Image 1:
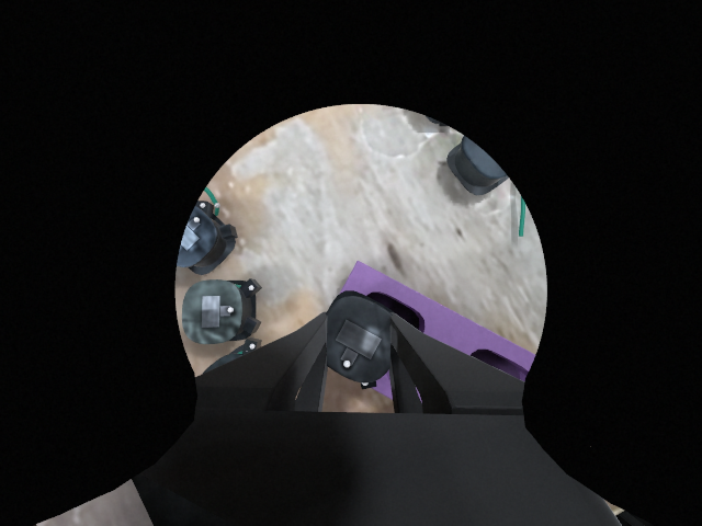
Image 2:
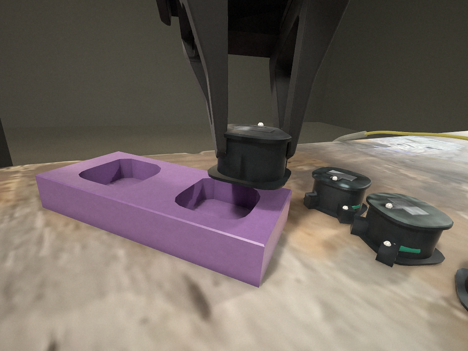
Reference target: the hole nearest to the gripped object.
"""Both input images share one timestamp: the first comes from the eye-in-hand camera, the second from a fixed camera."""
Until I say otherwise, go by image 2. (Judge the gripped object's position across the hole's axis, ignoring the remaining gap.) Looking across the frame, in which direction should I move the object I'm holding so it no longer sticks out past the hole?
To the left.
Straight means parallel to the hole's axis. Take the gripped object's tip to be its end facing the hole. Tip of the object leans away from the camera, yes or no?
No
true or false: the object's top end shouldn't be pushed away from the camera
true
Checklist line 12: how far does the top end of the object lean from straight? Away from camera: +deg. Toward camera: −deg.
2°
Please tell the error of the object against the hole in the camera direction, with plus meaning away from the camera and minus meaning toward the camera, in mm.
+1.3 mm
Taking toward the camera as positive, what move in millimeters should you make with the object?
1.3 mm
